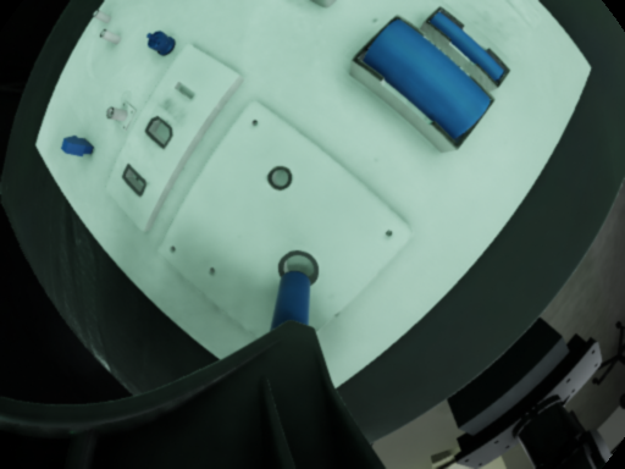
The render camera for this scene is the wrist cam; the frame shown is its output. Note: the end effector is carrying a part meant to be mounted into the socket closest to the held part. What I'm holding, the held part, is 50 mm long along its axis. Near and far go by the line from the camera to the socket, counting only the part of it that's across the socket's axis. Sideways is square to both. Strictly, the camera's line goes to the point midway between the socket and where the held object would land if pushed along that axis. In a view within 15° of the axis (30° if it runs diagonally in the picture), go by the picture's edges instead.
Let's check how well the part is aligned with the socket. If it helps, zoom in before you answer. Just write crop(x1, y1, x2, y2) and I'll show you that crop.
crop(240, 200, 370, 330)
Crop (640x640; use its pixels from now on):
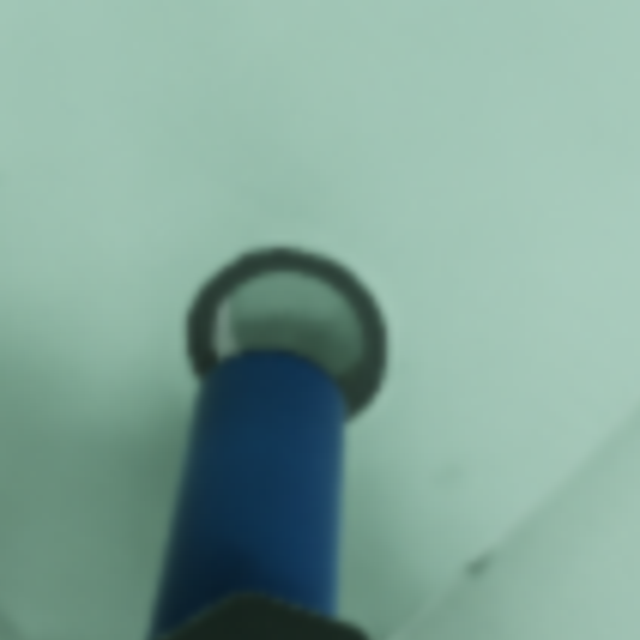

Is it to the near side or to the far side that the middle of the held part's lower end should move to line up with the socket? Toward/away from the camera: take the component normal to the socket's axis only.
Near side

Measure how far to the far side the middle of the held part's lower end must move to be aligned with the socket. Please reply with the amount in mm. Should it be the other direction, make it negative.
-4.0

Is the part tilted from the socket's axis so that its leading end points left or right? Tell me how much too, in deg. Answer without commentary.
9 degrees left

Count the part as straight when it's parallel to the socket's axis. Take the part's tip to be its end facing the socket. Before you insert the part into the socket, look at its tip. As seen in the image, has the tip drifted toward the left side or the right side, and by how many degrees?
The left side, 9 degrees

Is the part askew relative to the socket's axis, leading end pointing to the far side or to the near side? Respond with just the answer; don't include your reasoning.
Near side

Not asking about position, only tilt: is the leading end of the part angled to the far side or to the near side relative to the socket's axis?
Near side
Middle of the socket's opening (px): (288, 345)
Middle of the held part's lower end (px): (270, 407)
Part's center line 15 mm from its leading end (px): (258, 503)
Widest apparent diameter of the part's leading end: 152 px
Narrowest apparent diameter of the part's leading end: 118 px
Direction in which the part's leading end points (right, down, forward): [0.02, -0.46, 0.89]
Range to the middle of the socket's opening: 13.9 cm
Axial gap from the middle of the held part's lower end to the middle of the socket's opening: 8.0 mm
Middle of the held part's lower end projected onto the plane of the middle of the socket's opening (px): (282, 378)
